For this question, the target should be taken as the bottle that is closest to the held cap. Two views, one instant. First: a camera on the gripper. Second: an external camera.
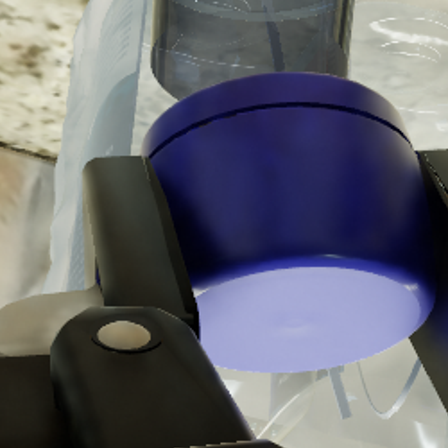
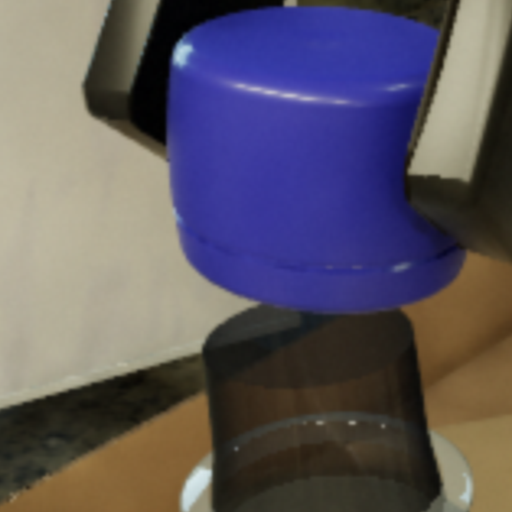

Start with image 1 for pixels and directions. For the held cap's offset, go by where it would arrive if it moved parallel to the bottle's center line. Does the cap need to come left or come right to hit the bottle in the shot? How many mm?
Left, 2.9 mm
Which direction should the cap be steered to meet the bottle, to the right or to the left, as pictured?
It should be steered to the left.
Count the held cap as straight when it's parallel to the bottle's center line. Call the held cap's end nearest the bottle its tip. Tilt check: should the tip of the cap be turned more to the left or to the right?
right
